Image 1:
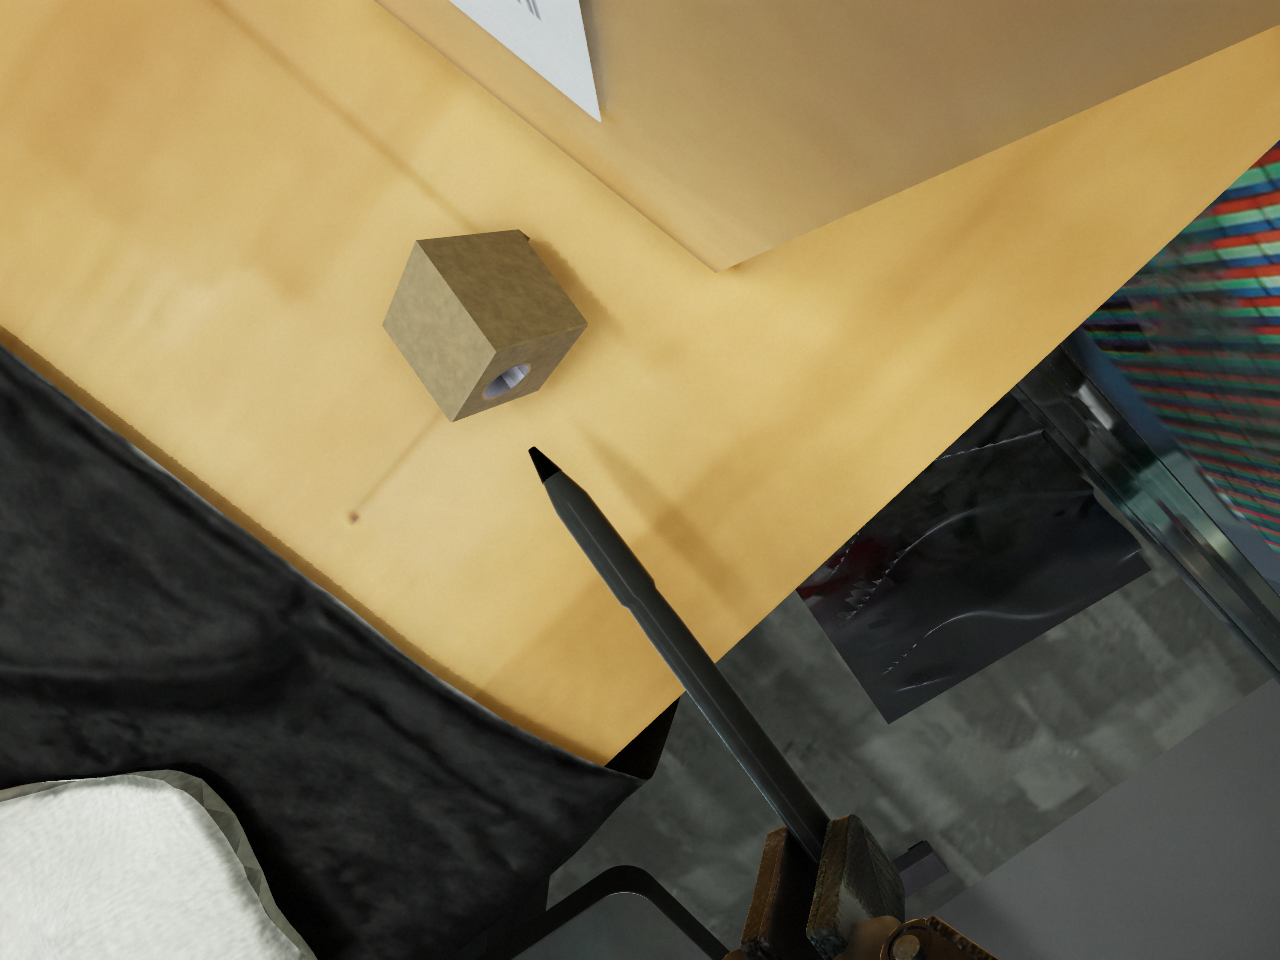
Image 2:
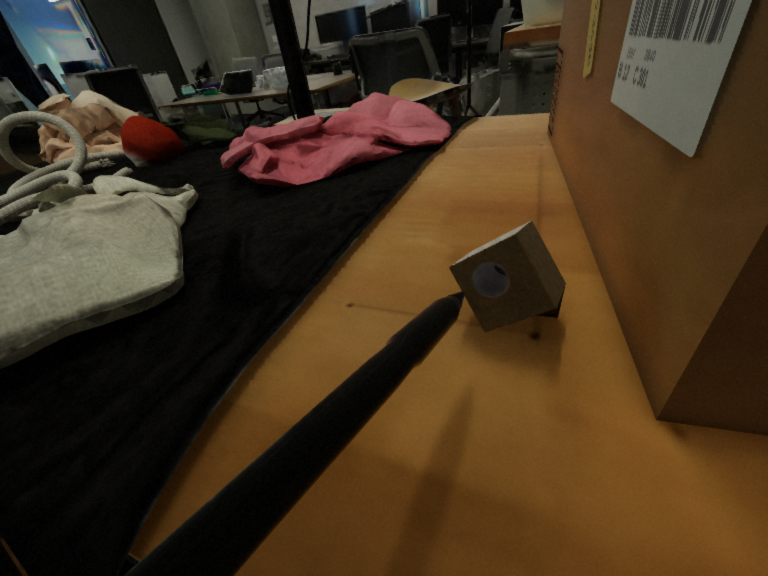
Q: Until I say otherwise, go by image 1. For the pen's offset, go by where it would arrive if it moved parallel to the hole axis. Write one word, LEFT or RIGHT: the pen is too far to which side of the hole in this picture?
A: LEFT

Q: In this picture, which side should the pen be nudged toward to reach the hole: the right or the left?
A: It should be nudged toward the right.

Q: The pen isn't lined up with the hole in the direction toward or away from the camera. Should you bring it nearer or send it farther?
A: Nearer

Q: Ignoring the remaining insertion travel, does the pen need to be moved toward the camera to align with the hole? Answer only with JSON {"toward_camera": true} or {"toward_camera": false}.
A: {"toward_camera": true}

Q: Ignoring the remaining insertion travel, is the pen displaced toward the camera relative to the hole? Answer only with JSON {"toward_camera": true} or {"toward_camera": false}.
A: {"toward_camera": false}
